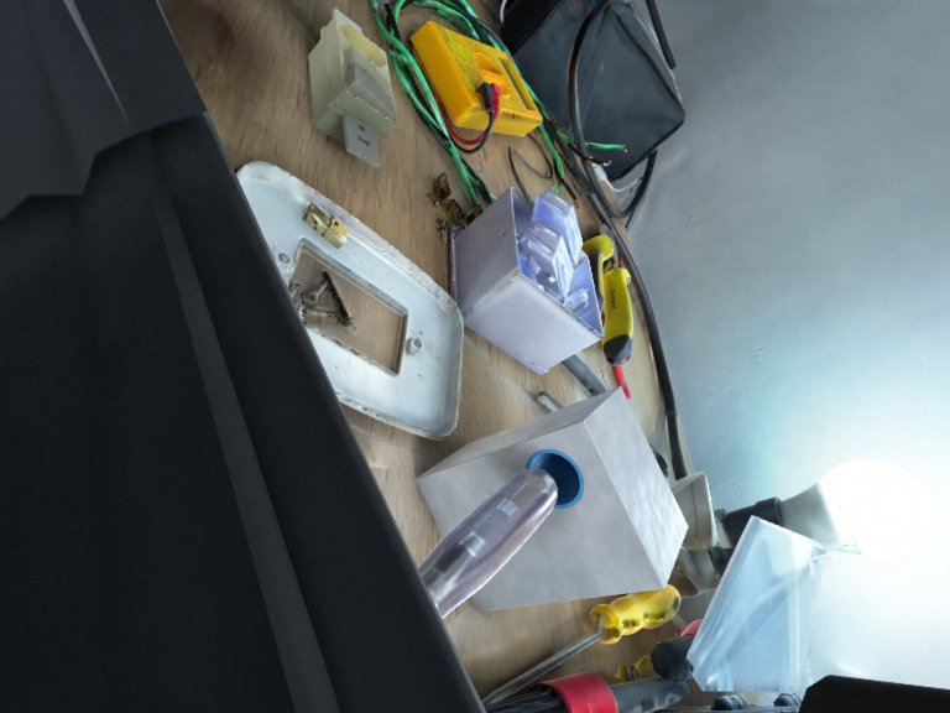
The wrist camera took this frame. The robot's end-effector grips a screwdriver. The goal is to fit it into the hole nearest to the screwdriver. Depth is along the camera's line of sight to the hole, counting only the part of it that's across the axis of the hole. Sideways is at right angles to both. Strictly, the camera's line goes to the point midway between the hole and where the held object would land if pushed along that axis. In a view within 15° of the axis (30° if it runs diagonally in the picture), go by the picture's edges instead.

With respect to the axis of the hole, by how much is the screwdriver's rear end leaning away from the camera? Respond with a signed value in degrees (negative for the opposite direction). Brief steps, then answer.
Leading end at [539, 486]
50 mm back along its center line: [464, 560]
If it were straight, that would be at [463, 563]
The difference has a component of 2.0 px towards the camera
At about 2.58 px/mm, that's 2.0 / 2.58 = 0.8 mm
Its rear end leans asin(0.8 / 50) = 1° that way, so its leading end points away from the camera
Answer: -1

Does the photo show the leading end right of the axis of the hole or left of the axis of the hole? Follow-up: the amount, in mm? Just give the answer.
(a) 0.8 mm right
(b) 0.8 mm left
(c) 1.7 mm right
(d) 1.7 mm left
d

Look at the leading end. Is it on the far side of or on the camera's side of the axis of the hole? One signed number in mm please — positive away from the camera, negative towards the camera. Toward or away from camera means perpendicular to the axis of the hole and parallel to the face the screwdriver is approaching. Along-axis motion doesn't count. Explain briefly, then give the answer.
Leading end at [539, 486], hole at [553, 479]
Gap along the axis ≈ 3.5 mm
Pushed straight in, it lands at [543, 481]
Its miss has a component of 9.0 px away from the camera
Scale that way ≈ 2.3 px/mm
Offset = 9.0 / 2.3 = 3.9 mm
Answer: 3.9

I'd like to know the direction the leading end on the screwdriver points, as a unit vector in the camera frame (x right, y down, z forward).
[0.52, -0.20, 0.83]

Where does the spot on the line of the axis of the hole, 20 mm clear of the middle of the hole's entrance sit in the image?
[529, 504]

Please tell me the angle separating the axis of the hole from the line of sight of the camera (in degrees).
35

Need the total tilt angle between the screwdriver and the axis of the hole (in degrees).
1
